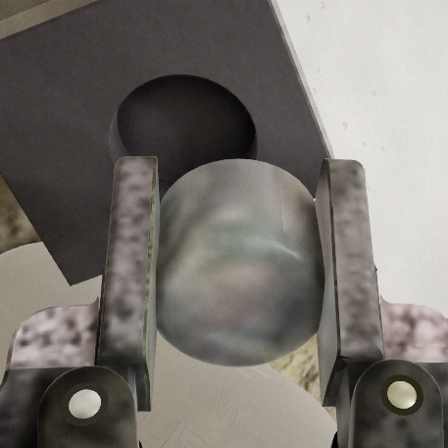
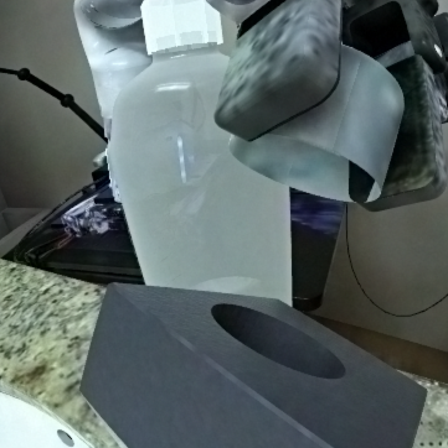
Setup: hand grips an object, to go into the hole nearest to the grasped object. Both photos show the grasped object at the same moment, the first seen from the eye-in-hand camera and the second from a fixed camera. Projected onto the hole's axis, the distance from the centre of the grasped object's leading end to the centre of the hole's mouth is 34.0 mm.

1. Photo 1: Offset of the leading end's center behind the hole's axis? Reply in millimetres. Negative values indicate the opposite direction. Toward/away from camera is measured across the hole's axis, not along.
+0.8
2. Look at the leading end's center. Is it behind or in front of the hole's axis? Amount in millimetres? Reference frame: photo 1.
Behind, 0.8 mm
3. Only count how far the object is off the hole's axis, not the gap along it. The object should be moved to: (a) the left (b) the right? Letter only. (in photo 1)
a
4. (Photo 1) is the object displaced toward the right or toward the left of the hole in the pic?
toward the right
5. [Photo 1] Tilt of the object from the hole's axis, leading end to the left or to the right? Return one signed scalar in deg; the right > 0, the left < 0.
-1
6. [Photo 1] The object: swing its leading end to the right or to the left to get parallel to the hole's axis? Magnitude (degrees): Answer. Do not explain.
Right, 1°
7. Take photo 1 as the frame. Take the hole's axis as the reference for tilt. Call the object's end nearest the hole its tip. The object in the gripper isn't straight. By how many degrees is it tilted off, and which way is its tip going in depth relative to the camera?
9°, tip toward the camera
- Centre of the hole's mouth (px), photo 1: (183, 145)
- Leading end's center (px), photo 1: (238, 226)
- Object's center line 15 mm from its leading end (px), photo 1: (239, 280)
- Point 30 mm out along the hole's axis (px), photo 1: (174, 208)
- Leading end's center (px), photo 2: (303, 171)
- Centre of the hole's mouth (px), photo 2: (280, 337)
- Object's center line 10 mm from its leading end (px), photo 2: (318, 128)
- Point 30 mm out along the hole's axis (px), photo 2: (339, 214)
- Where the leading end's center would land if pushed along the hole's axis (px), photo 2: (232, 324)
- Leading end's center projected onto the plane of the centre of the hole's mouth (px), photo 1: (238, 153)
